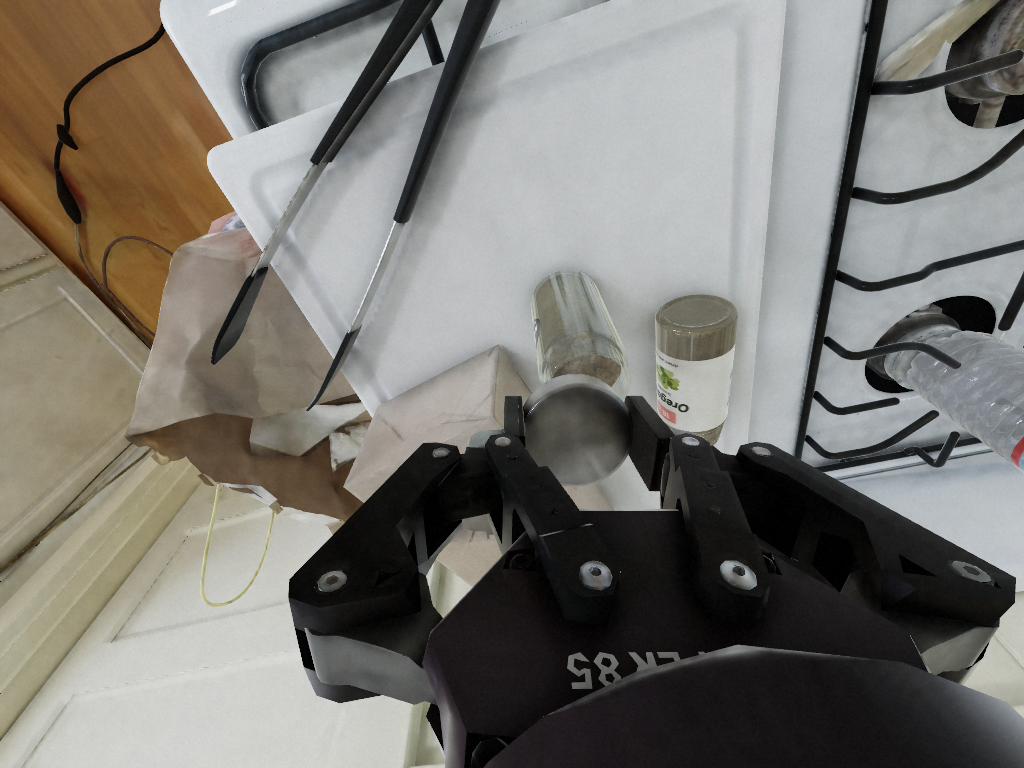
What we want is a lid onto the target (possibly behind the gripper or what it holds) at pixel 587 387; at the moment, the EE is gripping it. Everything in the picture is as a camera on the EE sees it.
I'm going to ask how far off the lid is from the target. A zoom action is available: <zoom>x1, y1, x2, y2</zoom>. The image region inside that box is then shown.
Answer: <zoom>490, 340, 690, 540</zoom>
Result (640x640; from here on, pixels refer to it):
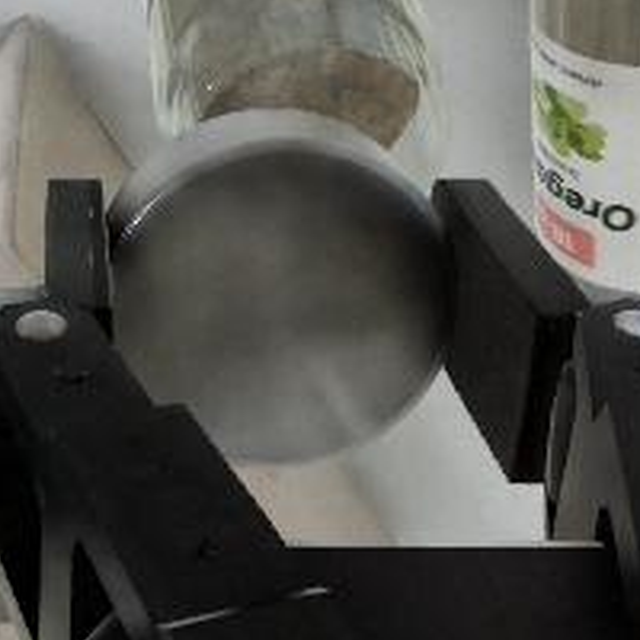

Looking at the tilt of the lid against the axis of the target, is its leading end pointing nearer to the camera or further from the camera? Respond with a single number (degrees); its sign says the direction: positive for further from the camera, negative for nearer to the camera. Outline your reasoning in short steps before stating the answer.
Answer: Leading end at (263, 271)
10 mm back along its center line: (277, 303)
If it were straight, that would be at (274, 326)
The difference has a component of 18.7 px nearer to the camera
At about 5.75 px/mm, that's 18.7 / 5.75 = 3.3 mm
Its rear end leans asin(3.3 / 10) = 19° that way, so its leading end points further from the camera
Answer: 19
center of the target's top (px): (313, 152)
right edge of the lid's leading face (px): (430, 228)
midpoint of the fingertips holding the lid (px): (260, 243)
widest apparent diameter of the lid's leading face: 343 px
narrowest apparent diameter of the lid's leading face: 312 px
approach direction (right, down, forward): [-0.02, -0.60, 0.80]
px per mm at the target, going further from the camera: 5.5
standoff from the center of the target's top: 21.4 mm
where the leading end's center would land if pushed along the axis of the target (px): (243, 170)
